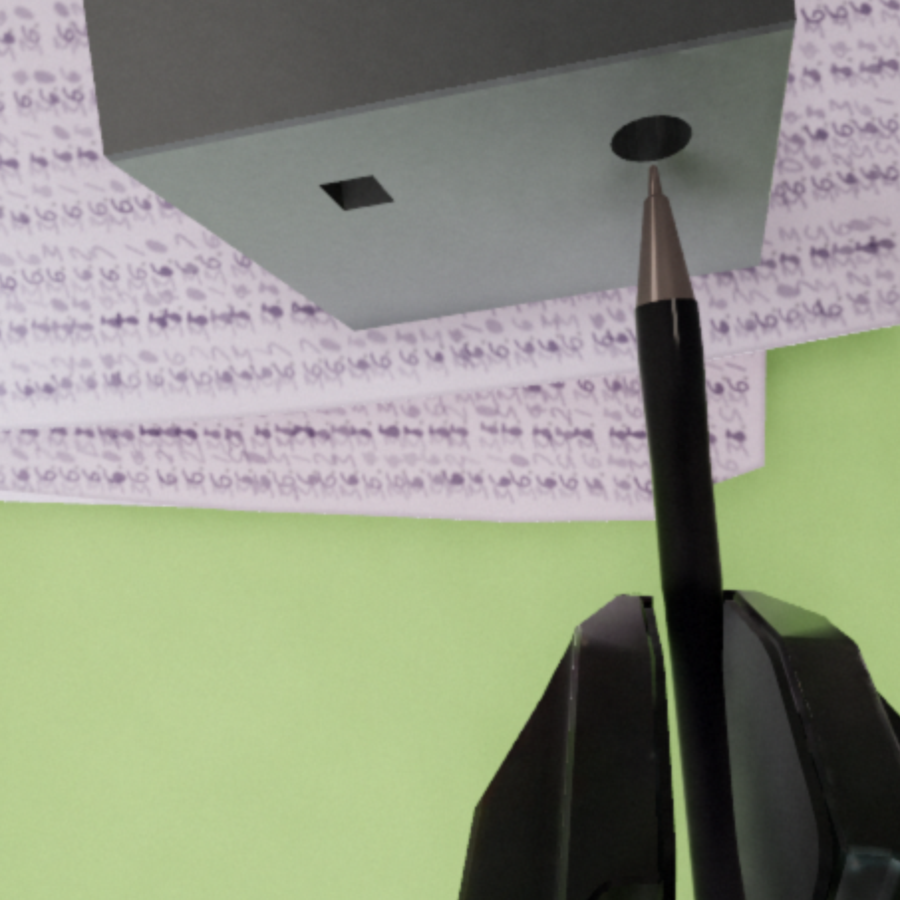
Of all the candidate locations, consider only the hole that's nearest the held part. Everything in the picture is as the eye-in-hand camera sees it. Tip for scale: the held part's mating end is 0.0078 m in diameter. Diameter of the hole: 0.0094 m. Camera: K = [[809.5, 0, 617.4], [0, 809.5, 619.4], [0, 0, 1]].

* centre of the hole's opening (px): (651, 139)
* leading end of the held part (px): (652, 164)
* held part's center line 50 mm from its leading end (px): (691, 582)
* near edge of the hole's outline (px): (648, 116)
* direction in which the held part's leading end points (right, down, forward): [-0.11, -0.98, -0.17]
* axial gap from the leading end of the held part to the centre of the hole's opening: 1.6 mm
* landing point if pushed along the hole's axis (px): (651, 150)

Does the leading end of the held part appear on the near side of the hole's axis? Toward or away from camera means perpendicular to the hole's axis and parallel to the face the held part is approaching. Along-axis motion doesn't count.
no

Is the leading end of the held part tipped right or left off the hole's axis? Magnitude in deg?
right, 1.1°

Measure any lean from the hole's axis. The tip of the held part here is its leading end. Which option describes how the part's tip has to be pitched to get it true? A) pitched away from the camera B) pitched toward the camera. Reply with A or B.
A

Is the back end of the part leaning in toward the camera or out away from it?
away
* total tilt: 7.8°
